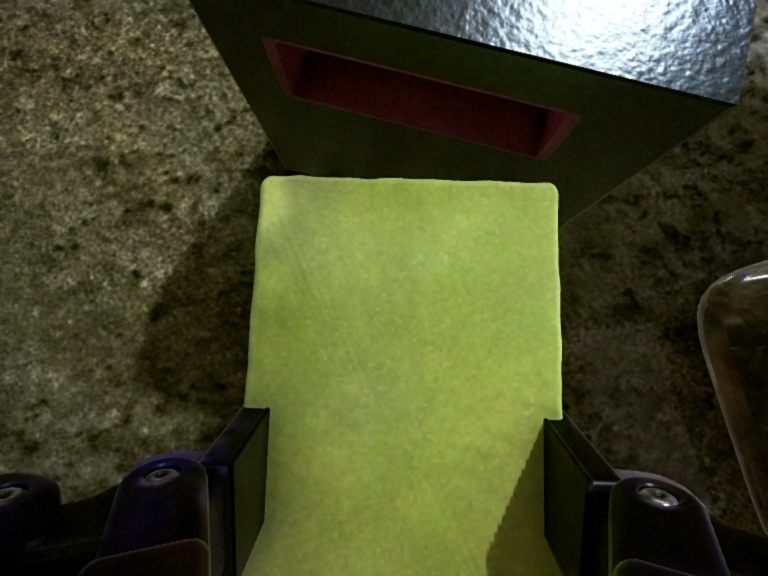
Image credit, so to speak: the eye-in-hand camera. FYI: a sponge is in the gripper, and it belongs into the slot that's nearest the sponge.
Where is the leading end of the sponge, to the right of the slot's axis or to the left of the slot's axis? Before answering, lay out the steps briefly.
Leading end at (407, 192), slot at (416, 104)
Gap along the axis ≈ 23.1 mm
Pushed straight in, it lands at (430, 107)
Its miss has a component of 14.9 px to the right
Scale that way ≈ 3.91 px/mm
Offset = 14.9 / 3.91 = 3.8 mm
Final answer: Right

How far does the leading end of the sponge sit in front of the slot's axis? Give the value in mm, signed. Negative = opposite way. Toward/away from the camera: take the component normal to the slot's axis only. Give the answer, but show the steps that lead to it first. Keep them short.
Leading end at (407, 192), slot at (416, 104)
Gap along the axis ≈ 23.1 mm
Pushed straight in, it lands at (430, 107)
Its miss has a component of 0.6 px toward the viewer
Scale that way ≈ 2.03 px/mm
Offset = 0.6 / 2.03 = 0.3 mm
Final answer: 0.3

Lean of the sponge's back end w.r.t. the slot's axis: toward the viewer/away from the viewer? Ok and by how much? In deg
2° toward

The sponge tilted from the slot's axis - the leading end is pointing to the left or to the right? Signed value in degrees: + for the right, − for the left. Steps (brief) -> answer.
Leading end at (407, 192)
50 mm back along its center line: (401, 396)
If it were straight, that would be at (353, 388)
The difference has a component of 48.0 px to the right
At about 4.24 px/mm, that's 48.0 / 4.24 = 11.3 mm
Its back end leans asin(11.3 / 50) = 13° that way, so its leading end points to the left
Final answer: -13

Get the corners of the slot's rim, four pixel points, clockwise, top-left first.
(272, 40), (570, 114), (536, 157), (293, 95)

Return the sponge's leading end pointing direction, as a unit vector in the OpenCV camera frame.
[0.04, -0.99, 0.15]

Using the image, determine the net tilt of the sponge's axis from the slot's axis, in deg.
13
